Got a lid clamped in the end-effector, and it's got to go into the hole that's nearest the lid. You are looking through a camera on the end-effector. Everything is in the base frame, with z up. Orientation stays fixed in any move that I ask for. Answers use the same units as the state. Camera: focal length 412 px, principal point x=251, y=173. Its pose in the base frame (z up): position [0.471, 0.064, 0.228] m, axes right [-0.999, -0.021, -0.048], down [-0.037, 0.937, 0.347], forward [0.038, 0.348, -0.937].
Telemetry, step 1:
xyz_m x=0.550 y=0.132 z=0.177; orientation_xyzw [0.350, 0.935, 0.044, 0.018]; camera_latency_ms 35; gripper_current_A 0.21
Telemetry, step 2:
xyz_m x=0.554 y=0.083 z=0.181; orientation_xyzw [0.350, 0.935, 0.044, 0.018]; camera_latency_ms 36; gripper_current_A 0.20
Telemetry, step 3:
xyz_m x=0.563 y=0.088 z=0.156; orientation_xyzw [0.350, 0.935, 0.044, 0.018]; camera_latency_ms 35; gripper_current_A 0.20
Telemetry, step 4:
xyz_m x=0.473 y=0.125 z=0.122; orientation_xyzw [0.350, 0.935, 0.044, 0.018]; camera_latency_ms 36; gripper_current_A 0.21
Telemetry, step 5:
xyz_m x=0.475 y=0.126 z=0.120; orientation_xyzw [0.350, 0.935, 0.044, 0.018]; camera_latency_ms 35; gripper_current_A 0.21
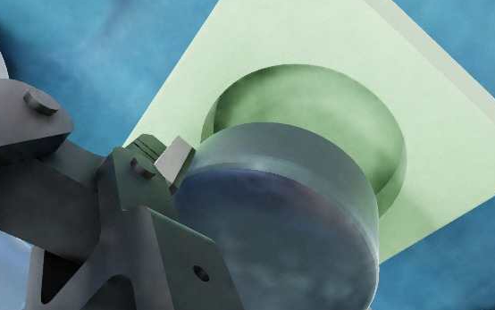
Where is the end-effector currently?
x=0.475 y=0.126 z=0.120
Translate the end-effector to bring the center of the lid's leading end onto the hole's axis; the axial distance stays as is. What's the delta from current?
x=-0.004 y=-0.007 z=0.003
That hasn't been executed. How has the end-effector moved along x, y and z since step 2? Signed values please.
x=-0.079 y=0.043 z=-0.061
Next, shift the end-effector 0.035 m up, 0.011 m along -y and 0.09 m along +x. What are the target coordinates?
x=0.565 y=0.115 z=0.155
